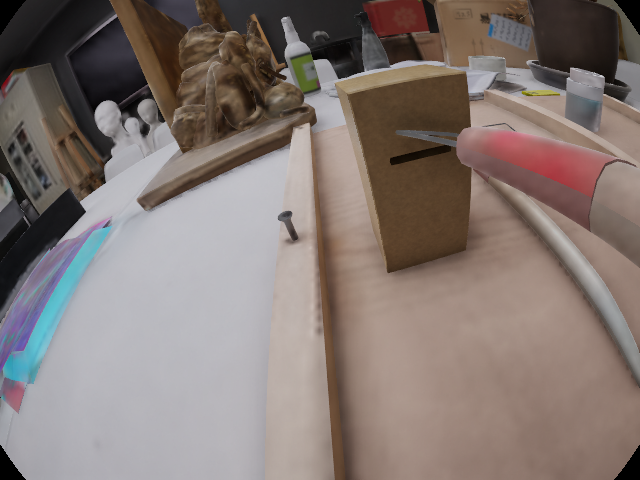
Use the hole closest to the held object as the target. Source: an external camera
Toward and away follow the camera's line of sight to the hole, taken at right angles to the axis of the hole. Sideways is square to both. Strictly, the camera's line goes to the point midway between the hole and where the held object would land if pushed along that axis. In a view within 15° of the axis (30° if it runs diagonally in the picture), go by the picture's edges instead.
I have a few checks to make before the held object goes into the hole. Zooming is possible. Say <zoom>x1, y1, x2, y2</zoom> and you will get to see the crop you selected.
<zoom>310, 30, 580, 300</zoom>
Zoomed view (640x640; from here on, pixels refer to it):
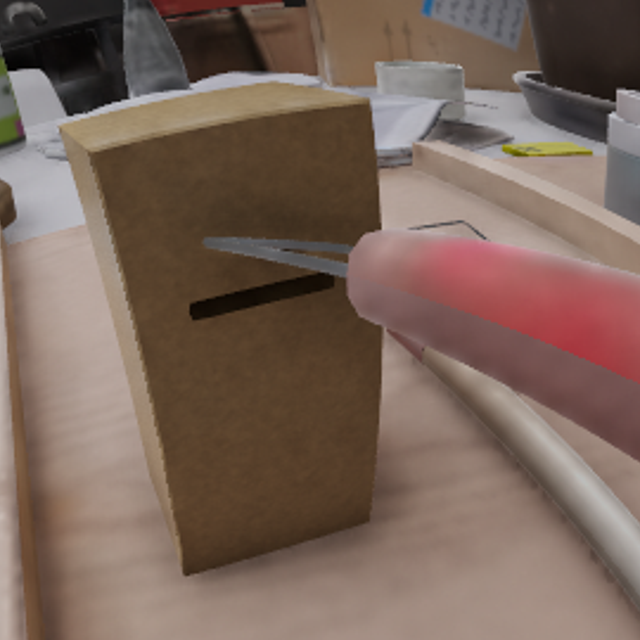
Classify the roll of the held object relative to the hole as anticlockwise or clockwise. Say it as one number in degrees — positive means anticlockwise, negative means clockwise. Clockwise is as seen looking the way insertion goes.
-14
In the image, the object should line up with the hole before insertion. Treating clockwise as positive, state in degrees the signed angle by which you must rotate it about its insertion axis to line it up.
-14°
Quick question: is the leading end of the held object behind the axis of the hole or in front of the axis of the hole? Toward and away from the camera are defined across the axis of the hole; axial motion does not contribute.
In front
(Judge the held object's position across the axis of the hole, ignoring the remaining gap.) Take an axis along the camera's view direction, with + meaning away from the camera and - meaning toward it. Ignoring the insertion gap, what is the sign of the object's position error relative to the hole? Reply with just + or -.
-
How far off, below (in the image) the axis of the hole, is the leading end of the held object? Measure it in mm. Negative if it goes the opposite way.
-6.5
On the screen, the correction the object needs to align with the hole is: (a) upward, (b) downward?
(b) downward
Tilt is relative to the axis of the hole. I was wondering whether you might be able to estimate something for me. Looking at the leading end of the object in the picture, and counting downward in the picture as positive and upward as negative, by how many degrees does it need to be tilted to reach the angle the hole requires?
-9°
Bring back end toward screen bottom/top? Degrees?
Toward screen bottom, 9°
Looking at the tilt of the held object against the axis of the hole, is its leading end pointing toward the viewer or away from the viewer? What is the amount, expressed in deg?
10° away
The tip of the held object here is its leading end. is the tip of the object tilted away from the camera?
yes
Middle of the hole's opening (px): x=264, y=294
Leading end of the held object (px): x=273, y=243
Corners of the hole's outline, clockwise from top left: x=187, y=303, x=334, y=269, x=335, y=287, x=190, y=322
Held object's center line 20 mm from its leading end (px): x=340, y=258
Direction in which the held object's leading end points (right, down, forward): [0.01, -0.45, 0.89]
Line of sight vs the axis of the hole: 32°
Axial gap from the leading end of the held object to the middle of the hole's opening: 2.6 mm
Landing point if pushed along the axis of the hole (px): x=265, y=238
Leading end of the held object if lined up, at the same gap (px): x=271, y=301
